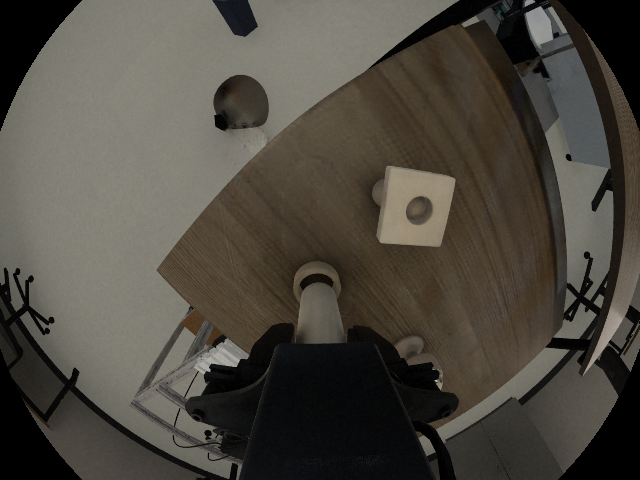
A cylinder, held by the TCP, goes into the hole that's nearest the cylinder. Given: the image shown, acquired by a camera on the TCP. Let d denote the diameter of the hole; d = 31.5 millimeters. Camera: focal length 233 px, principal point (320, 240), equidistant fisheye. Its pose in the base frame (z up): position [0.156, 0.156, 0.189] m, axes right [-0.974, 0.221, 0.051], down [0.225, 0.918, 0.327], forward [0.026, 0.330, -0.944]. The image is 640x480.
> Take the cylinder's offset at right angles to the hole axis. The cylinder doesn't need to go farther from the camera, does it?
No, it doesn't.
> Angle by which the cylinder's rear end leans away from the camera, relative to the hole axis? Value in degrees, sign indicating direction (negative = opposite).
-9
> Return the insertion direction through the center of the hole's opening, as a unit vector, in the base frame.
[0.00, 0.00, -1.00]
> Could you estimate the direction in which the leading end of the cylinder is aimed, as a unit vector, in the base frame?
[0.03, 0.16, -0.99]
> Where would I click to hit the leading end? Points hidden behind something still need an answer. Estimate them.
(318, 298)
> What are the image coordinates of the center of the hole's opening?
(317, 290)
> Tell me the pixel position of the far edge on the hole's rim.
(318, 305)
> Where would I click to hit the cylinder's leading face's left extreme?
(301, 299)
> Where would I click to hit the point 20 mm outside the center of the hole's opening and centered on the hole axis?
(318, 303)
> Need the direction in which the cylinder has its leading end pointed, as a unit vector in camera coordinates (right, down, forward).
[-0.05, -0.17, 0.98]
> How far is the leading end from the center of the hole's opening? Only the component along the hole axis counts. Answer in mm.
8.1 mm
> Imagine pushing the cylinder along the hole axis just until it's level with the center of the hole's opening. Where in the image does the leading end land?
(318, 293)
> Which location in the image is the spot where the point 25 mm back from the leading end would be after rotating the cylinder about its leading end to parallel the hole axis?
(320, 316)
